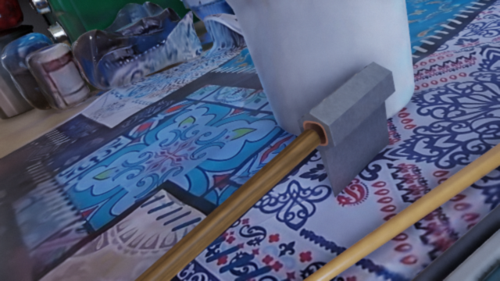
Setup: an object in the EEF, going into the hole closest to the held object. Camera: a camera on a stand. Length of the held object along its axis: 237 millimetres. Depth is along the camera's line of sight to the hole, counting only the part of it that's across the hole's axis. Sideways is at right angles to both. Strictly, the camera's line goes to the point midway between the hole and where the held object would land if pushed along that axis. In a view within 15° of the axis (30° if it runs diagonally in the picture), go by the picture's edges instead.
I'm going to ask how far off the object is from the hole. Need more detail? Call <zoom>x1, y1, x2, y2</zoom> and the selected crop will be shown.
<zoom>250, 90, 350, 190</zoom>
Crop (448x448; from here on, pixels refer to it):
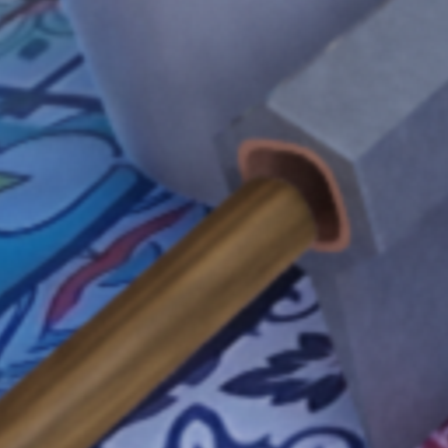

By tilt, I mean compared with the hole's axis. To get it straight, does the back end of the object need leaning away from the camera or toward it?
Toward the camera

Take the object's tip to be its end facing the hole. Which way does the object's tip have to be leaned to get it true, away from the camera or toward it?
Away

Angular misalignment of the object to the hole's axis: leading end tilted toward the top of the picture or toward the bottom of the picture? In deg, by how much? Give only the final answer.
Up, 1°

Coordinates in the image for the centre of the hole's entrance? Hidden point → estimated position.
(292, 195)

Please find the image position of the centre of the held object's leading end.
(288, 203)

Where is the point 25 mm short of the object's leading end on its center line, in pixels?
(86, 384)

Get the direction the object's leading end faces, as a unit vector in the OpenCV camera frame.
[0.73, -0.61, 0.31]

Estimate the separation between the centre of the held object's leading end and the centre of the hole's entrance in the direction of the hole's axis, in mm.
0.6 mm

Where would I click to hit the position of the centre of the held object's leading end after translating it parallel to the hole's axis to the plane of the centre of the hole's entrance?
(292, 200)

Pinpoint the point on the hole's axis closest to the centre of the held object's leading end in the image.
(288, 199)
